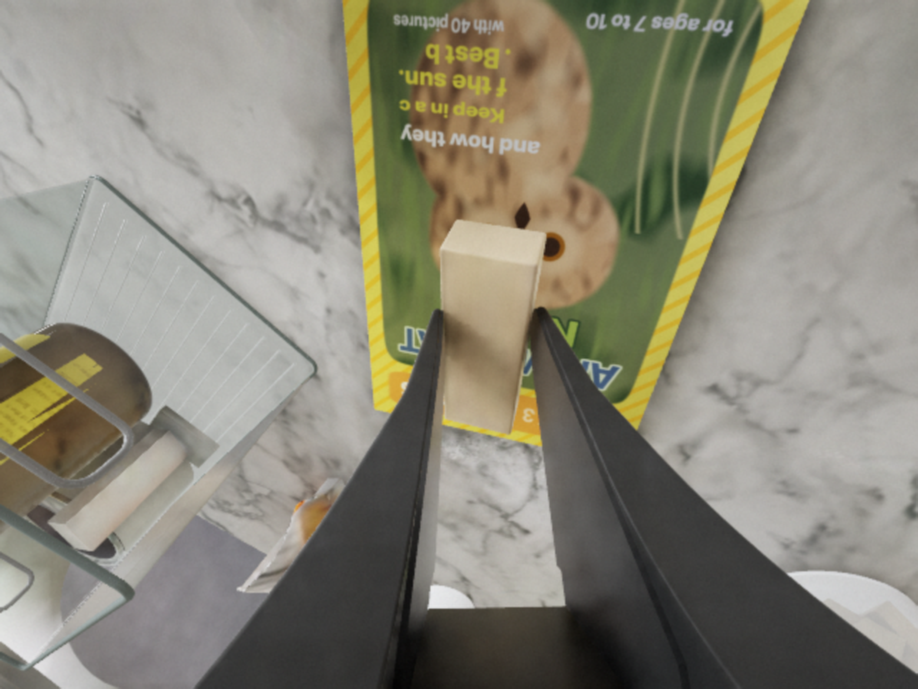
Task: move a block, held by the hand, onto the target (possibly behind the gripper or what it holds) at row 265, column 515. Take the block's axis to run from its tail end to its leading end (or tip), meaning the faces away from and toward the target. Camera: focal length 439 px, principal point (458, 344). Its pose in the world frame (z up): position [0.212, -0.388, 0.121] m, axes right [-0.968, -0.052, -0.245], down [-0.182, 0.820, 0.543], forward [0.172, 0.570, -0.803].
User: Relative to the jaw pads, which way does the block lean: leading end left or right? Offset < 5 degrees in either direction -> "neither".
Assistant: Right
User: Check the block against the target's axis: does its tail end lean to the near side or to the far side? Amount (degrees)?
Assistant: 11 degrees to the far side
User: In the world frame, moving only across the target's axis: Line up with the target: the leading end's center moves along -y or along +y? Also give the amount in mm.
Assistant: 5.5 mm -y
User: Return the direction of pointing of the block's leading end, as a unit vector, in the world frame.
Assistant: [-0.02, -0.19, -0.98]
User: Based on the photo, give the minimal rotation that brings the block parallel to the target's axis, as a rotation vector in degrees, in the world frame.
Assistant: [11, -1, 0]
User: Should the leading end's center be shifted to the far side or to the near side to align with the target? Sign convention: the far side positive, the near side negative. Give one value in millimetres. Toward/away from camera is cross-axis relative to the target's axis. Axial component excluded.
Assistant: -5.8
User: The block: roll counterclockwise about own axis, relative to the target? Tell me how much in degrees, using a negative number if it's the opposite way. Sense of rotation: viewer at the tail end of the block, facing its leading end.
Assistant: 0
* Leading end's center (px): (492, 325)
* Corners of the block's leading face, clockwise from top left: (456, 217), (547, 231), (518, 403), (455, 388)
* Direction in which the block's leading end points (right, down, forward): [0.27, -0.68, 0.68]
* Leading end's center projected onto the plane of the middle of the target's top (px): (509, 278)
